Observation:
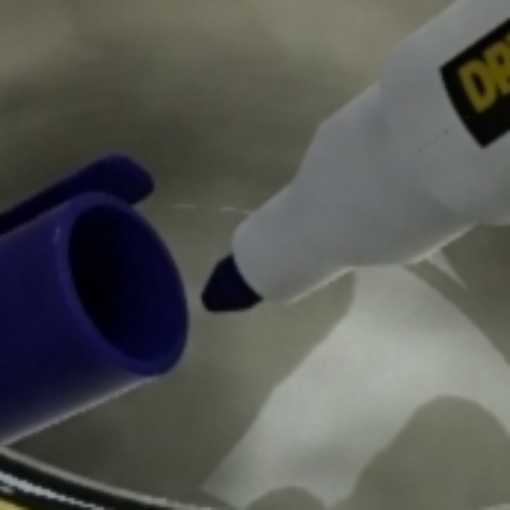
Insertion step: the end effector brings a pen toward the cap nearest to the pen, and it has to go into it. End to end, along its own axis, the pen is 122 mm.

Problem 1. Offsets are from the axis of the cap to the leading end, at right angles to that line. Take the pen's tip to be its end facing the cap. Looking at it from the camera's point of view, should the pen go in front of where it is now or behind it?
front
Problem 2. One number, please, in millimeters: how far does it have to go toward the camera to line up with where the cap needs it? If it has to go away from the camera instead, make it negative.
+1 mm
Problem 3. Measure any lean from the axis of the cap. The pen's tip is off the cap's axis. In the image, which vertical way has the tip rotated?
Down
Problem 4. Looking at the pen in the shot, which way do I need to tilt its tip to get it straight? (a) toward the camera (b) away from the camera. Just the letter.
a
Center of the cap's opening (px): [125, 282]
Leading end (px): [206, 304]
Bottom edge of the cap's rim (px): [161, 358]
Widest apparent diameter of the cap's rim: 167 px
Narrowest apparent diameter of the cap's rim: 95 px
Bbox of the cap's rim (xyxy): [68, 205, 181, 360]
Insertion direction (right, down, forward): [-0.66, 0.30, 0.68]
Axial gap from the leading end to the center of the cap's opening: 5 mm
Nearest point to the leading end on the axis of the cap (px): [177, 257]
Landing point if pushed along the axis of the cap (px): [154, 328]
